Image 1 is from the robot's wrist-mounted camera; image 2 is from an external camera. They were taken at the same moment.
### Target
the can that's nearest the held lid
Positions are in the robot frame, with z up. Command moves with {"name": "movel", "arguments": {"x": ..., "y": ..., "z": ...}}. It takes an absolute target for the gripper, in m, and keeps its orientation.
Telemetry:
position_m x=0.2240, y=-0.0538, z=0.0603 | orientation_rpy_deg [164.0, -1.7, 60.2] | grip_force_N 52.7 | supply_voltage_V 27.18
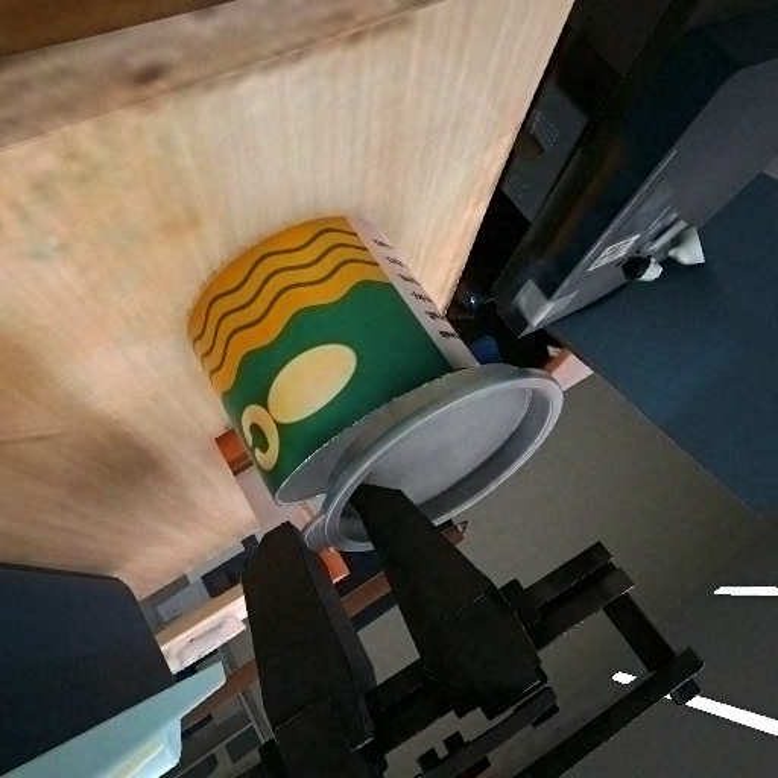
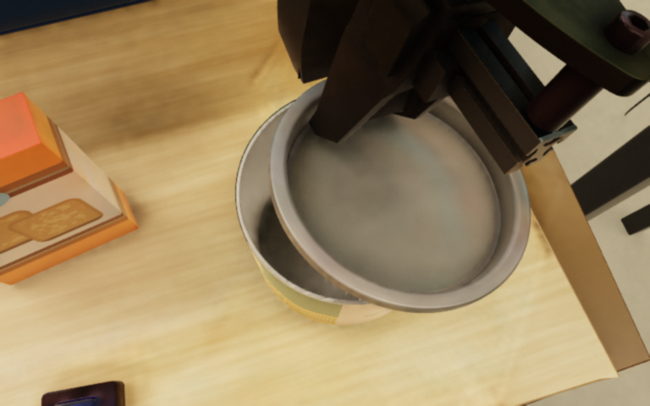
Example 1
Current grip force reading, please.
52.7 N
